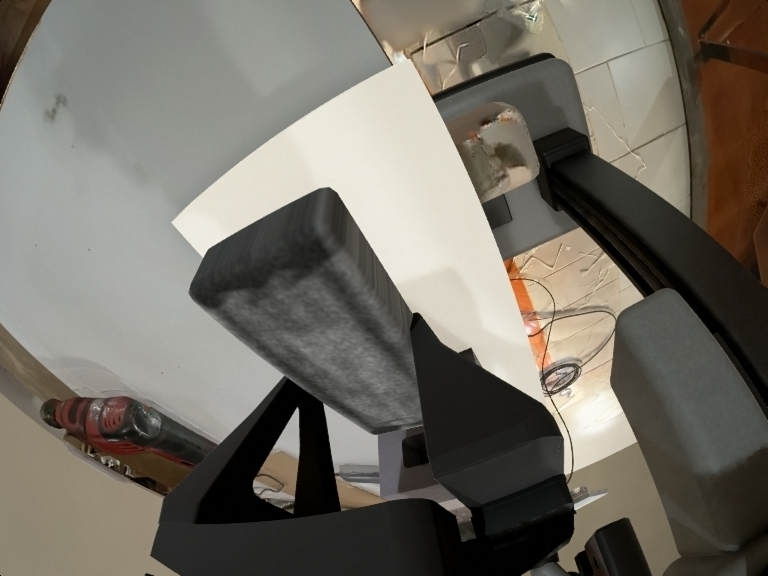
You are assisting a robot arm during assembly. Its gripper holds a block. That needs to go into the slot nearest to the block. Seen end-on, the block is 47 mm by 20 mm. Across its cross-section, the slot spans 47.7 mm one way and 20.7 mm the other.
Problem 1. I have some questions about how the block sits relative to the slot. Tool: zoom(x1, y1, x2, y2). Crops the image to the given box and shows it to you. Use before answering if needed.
zoom(200, 170, 570, 540)
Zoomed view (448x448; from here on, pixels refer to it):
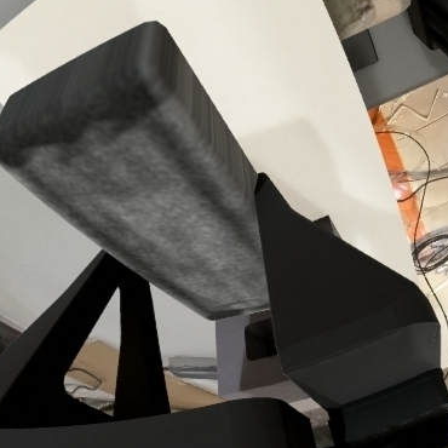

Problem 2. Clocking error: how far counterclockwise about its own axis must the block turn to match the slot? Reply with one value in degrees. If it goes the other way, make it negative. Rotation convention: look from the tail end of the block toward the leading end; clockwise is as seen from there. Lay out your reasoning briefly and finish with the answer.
Across its leading end, its midline runs from (209, 302) to (311, 277)
Matched to the slot, that would run from (209, 304) to (311, 275)
So it's rolled about 3° clockwise
Final answer: +3

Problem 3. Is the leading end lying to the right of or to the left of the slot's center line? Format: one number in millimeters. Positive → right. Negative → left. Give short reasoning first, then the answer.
Leading end at (258, 291), slot at (289, 331)
Gap along the axis ≈ 39.4 mm
Pushed straight in, it lands at (293, 322)
Its miss has a component of 5.1 px right
Scale that way ≈ 1.97 px/mm
Offset = 5.1 / 1.97 = 2.6 mm
Final answer: +2.6

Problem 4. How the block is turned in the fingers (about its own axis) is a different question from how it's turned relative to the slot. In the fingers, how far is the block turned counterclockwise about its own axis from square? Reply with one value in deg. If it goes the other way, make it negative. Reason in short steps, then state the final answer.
Across its leading end, its midline runs from (209, 302) to (311, 277)
Square in the fingers, that would run from (209, 308) to (310, 271)
So it's rolled about 7° clockwise
Final answer: -7

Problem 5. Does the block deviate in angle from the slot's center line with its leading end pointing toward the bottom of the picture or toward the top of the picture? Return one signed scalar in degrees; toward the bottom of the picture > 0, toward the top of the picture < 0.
-6

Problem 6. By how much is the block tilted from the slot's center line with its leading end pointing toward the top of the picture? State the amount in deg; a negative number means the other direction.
+6

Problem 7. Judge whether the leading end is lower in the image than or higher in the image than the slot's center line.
higher

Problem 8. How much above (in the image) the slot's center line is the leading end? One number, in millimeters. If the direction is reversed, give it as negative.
+3.9

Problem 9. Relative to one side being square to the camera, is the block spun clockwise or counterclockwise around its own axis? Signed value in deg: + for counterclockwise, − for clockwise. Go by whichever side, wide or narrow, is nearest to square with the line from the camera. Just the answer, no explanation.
-36
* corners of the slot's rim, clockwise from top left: (243, 325), (331, 297), (340, 335), (246, 362)
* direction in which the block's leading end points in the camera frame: [0.41, 0.62, 0.66]
